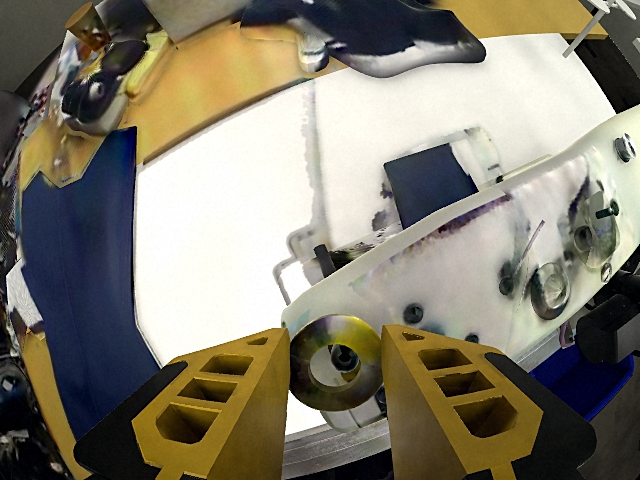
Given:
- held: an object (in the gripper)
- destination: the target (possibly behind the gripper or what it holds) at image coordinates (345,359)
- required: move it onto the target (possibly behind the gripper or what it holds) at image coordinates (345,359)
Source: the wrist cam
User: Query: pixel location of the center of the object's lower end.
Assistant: (334, 363)
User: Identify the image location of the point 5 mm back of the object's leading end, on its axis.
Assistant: (334, 368)
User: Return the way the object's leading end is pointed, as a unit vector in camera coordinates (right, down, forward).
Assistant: [0.05, 0.06, 1.00]
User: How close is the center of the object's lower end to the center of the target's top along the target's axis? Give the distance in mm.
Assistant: 11.4 mm
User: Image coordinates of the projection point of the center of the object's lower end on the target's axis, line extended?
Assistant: (345, 367)
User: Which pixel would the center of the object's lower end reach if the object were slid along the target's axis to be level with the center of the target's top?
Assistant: (334, 355)
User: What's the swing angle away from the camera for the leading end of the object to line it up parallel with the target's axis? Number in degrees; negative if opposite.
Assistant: 5
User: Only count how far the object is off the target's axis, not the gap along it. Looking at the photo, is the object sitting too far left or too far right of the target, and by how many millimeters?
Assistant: Too far left, 4.1 mm
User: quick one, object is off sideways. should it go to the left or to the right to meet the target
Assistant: to the right
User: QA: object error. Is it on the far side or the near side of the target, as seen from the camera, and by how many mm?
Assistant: Near side, 1.8 mm
